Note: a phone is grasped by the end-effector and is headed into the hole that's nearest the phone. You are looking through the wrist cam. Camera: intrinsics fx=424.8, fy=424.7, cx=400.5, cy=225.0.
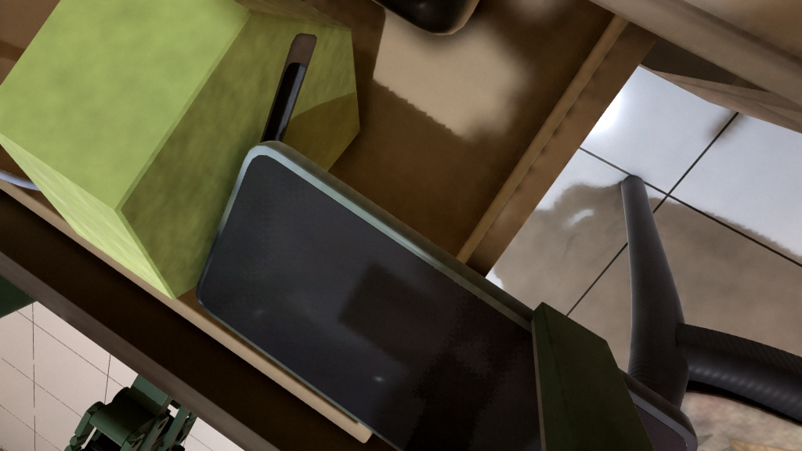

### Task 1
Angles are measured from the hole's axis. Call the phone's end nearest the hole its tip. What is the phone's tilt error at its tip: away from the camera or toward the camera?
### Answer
The tip is off by 3° toward the camera.

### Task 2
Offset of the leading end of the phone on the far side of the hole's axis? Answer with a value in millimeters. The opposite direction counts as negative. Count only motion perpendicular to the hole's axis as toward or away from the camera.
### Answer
-3

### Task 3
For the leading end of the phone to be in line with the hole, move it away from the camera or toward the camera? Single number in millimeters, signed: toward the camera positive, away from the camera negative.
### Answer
-3

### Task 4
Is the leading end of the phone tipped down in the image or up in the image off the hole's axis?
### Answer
up

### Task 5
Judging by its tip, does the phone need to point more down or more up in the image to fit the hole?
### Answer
down

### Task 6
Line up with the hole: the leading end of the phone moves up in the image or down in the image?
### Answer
up

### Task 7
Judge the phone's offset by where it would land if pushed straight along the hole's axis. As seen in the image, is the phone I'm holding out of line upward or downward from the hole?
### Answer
downward

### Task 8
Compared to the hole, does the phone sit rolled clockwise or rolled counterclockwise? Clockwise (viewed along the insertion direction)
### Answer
clockwise

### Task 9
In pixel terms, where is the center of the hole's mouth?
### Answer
(265, 162)

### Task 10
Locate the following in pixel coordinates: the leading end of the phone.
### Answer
(225, 221)

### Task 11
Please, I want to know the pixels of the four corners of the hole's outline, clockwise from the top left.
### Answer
(287, 62), (307, 62), (247, 236), (228, 247)

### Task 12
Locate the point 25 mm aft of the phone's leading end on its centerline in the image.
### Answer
(280, 259)

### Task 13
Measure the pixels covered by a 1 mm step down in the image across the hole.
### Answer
2.6

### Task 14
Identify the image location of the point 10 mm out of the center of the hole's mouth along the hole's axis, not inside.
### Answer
(286, 175)

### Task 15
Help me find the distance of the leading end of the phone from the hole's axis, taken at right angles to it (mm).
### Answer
27
